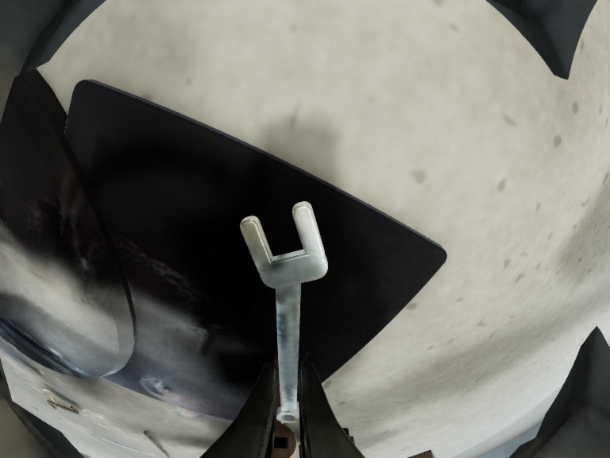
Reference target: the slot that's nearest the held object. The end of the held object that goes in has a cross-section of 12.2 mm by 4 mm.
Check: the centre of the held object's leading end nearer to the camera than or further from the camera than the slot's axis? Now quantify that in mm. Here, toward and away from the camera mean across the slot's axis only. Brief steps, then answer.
Leading end at (288, 419), slot at (272, 442)
Gap along the axis ≈ 11.3 mm
Pushed straight in, it lands at (288, 426)
Its miss has a component of 14.6 px further from the camera
Scale that way ≈ 1.69 px/mm
Offset = 14.6 / 1.69 = 8.6 mm
Answer: 8.6 mm further

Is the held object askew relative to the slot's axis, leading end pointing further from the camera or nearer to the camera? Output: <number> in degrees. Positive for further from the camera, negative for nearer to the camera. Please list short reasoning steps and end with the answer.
If it were straight, the held object would be seen about 20° from end-on
It's seen about 26° from end-on
Its tail end leans 26 - 20 = 6° further from the camera, so its leading end points nearer to the camera
Answer: -6
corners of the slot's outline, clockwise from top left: (259, 436), (285, 438), (285, 447), (258, 445)
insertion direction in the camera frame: [-0.05, 0.87, 0.50]
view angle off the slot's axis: 15 degrees
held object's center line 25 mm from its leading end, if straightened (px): (288, 400)
